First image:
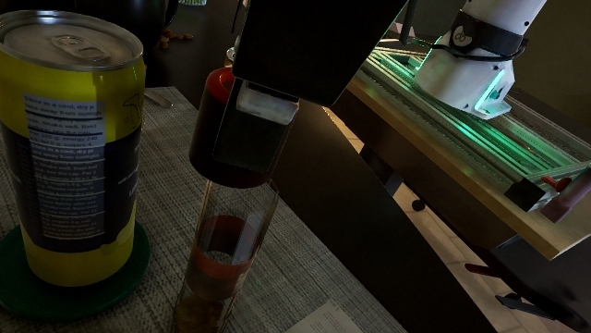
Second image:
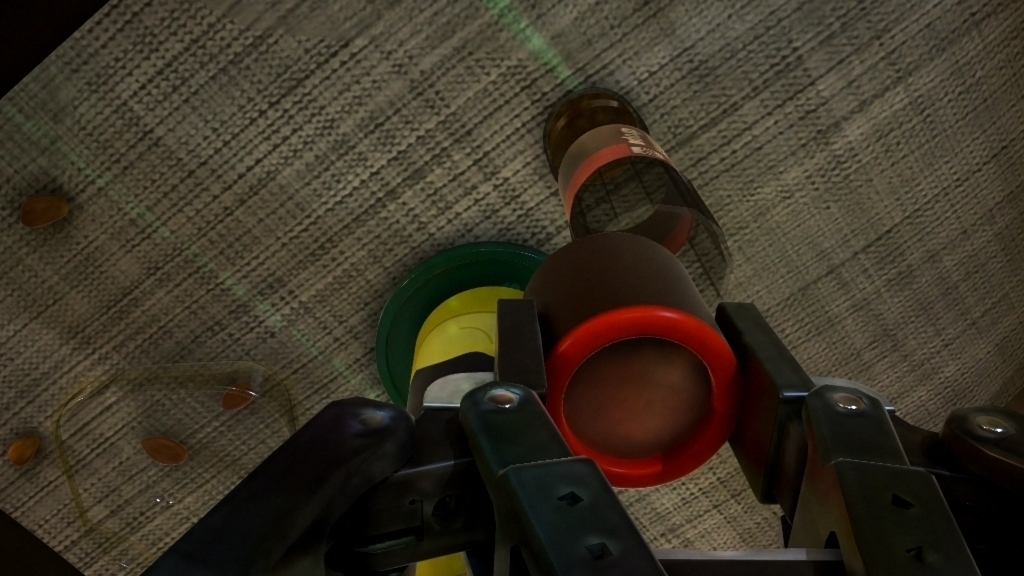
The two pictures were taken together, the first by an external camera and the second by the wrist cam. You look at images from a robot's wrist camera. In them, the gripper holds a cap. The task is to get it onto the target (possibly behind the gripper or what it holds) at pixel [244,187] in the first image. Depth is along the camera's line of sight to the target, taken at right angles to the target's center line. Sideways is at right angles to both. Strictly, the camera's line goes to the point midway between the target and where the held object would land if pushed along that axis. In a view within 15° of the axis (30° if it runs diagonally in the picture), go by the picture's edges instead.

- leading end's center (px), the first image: [232, 160]
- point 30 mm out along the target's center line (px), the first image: [261, 132]
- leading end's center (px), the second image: [608, 315]
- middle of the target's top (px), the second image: [657, 274]
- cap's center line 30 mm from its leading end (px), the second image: [628, 388]
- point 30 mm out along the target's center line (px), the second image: [686, 342]
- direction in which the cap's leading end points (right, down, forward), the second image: [-0.02, -0.42, 0.91]
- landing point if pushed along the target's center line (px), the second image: [605, 304]
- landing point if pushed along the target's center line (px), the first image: [229, 169]
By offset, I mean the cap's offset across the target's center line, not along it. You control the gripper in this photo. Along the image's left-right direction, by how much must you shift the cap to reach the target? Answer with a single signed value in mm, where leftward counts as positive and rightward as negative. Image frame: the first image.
-8 mm
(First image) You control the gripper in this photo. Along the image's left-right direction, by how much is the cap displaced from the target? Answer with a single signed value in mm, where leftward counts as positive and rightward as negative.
+8 mm
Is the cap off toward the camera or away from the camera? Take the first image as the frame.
away from the camera
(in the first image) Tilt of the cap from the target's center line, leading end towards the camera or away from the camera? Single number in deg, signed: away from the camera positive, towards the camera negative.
0
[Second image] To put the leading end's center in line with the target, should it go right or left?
right
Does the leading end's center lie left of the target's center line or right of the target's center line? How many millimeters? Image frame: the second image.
left, 13 mm
